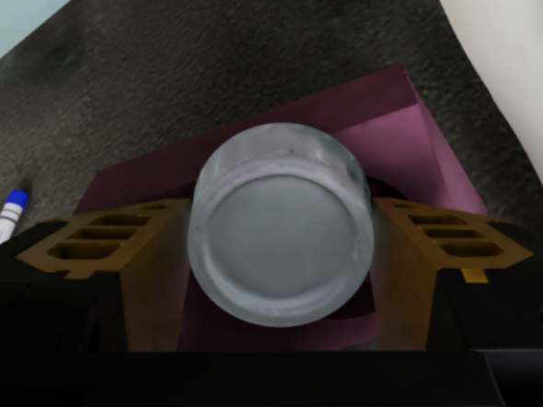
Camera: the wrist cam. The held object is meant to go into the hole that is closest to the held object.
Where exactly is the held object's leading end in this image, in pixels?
(282, 206)
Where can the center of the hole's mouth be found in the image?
(337, 249)
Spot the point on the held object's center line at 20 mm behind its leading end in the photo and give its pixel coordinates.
(281, 241)
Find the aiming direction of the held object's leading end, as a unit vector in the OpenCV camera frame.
[-0.05, -0.25, 0.97]
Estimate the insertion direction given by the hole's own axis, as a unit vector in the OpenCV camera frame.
[-0.04, -0.39, 0.92]
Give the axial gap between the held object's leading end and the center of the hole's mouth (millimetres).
6.8 mm
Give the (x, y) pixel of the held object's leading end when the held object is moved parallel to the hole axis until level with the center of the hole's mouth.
(283, 192)
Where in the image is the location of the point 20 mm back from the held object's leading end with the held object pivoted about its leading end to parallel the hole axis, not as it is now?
(281, 252)
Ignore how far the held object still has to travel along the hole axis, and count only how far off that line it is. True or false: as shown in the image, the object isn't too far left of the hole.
False
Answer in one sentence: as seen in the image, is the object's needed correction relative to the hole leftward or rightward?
Its needed correction is rightward.
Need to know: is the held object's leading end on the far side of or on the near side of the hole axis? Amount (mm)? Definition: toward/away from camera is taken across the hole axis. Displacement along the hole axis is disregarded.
near side, 19.5 mm
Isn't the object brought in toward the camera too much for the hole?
Yes
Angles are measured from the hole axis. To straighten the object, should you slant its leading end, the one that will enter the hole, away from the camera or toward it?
toward
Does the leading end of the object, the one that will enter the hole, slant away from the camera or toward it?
away
